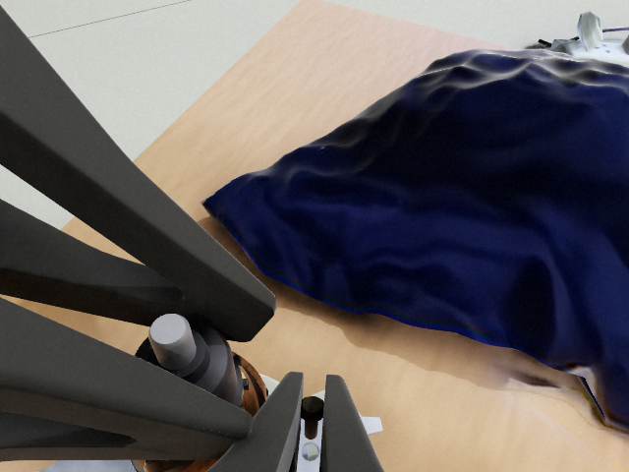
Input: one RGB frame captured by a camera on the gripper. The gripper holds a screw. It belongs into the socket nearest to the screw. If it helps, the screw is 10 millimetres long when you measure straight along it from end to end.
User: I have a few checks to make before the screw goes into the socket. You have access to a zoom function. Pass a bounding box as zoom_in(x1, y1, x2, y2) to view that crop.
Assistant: zoom_in(250, 372, 350, 472)
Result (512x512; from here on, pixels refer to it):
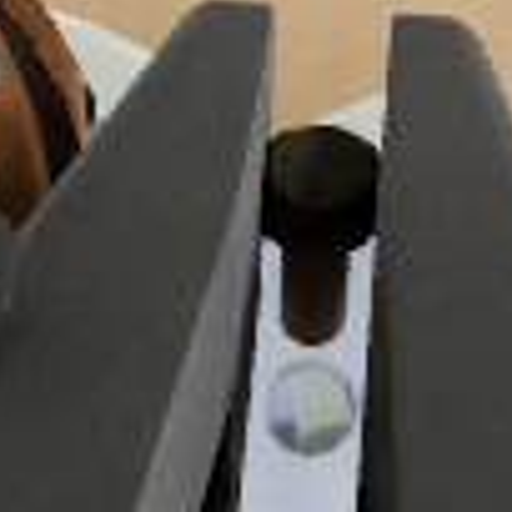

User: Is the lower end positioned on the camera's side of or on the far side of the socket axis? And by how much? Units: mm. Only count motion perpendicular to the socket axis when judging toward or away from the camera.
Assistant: camera's side, 2 mm

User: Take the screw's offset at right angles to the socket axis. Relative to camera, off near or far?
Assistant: Near

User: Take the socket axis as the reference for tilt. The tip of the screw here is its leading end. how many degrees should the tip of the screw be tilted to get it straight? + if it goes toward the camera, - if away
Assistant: -16°

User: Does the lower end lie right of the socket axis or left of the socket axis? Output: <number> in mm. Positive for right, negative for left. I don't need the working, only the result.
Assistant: 0
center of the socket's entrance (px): [308, 408]
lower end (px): [312, 323]
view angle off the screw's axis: 35°
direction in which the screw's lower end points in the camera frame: [-0.04, 0.83, 0.56]

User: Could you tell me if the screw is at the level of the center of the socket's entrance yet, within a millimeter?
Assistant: no
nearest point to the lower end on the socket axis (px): [318, 278]
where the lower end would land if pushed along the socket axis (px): [302, 450]
